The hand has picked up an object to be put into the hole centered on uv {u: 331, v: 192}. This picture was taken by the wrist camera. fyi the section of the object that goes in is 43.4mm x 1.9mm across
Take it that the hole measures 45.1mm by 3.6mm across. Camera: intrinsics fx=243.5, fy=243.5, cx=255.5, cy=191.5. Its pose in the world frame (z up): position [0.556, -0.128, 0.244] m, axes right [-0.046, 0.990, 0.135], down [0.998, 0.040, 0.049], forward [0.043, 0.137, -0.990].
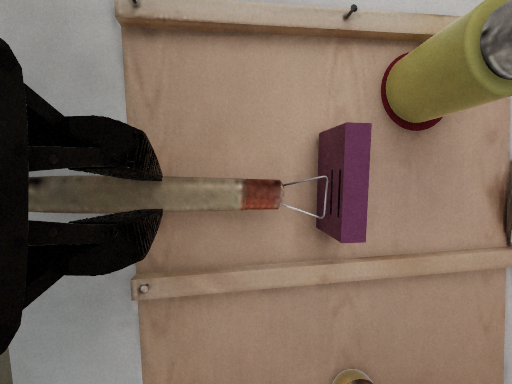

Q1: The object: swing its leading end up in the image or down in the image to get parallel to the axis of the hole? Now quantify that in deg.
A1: 0 degrees

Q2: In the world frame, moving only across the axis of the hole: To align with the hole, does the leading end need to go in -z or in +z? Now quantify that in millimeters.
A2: Hard to tell from this view: somewhere between 3.0 mm -z and 7.0 mm +z. I'd look again from closer, or from another side.

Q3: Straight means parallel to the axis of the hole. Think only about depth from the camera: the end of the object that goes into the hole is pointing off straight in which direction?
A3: Away from the camera

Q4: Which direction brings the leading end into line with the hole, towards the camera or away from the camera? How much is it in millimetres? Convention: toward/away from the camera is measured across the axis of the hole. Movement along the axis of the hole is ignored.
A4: Hard to tell from this view: probably between 11.0 mm towards and 1.0 mm towards. A closer look or another angle would help.

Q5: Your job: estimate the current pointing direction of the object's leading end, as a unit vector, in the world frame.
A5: [-0.02, 0.98, -0.21]

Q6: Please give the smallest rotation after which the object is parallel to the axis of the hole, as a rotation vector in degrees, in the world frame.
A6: [12, 1, 1]

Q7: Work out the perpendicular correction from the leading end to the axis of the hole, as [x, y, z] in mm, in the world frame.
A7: [-5.5, -0.2, 3.4]
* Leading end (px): [326, 197]
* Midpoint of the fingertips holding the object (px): [157, 195]
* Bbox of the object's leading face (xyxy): [324, 177, 328, 217]
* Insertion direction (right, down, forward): [0.99, 0.00, 0.13]
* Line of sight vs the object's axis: 54 degrees
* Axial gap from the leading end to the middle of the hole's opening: 3.5 mm
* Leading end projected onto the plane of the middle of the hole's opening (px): [329, 197]
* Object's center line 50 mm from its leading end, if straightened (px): [277, 197]
